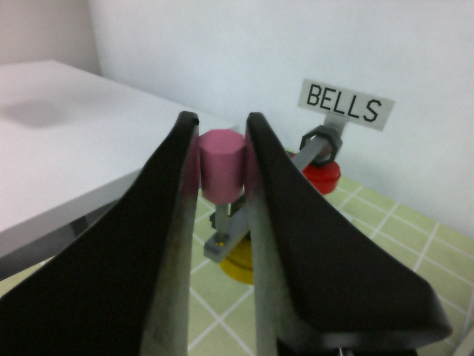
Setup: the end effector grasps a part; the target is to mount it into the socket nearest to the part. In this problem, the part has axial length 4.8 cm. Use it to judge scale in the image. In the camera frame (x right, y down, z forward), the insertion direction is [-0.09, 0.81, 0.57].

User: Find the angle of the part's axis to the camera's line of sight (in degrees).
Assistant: 39
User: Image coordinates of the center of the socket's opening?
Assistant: (221, 239)
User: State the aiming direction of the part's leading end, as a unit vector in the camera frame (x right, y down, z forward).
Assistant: [-0.04, 0.77, 0.64]
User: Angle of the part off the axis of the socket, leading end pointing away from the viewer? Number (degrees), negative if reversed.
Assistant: +4
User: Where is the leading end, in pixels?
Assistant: (221, 234)
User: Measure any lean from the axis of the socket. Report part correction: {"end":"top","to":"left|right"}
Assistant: {"end":"top","to":"right"}
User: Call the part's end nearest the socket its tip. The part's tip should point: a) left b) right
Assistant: a
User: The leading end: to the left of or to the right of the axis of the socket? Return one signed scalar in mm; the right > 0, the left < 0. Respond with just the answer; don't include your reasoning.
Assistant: 0.0
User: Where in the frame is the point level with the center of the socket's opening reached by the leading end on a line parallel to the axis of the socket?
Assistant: (221, 237)
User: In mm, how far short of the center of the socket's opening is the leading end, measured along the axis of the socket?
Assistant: 2.0 mm
